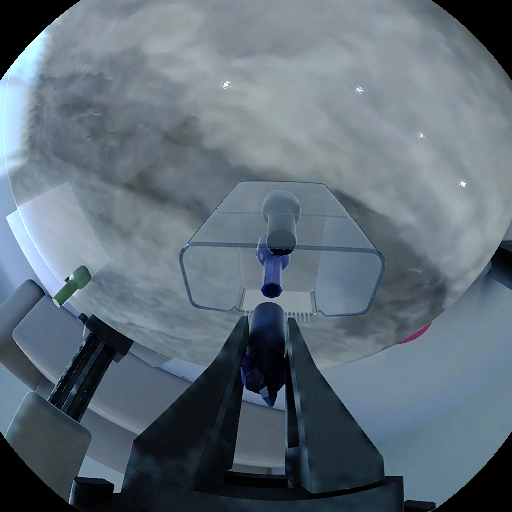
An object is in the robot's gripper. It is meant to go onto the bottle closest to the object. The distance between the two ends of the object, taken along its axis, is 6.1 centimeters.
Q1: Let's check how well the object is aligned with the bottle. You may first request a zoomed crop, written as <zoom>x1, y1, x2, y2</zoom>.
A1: <zoom>180, 220, 350, 390</zoom>
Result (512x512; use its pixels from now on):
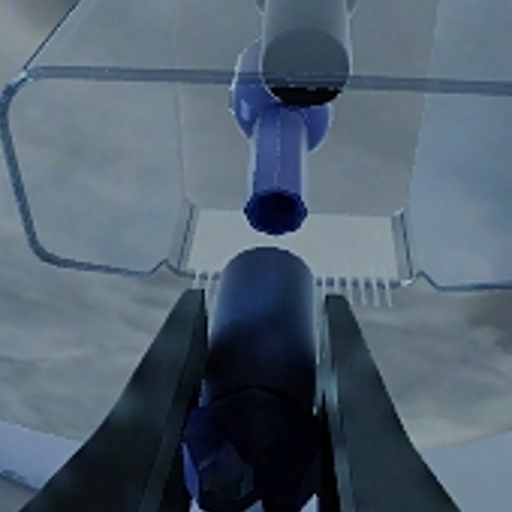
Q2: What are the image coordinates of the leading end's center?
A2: (267,288)
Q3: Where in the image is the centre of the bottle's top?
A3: (275,212)
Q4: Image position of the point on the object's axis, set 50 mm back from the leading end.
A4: (251,471)
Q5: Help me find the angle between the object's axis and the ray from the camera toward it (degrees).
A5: 33.5°
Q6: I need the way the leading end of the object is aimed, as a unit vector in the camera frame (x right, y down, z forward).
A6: [0.10, -0.30, 0.95]
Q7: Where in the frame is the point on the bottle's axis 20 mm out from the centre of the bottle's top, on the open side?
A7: (271,271)
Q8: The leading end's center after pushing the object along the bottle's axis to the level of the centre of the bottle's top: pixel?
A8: (274,203)
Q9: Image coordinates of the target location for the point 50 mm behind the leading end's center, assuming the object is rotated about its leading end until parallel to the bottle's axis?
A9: (245,510)
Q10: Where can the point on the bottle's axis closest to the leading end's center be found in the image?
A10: (268,297)
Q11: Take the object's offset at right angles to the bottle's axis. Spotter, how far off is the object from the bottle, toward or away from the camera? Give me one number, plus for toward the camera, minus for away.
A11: +3.0 mm
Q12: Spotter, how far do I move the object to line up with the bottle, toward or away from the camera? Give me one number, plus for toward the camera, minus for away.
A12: -3.0 mm
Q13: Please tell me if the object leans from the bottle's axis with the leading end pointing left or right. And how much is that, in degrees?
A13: Left, 0.2°
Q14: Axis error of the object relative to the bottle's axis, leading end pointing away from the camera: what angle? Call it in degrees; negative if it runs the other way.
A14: +13.7
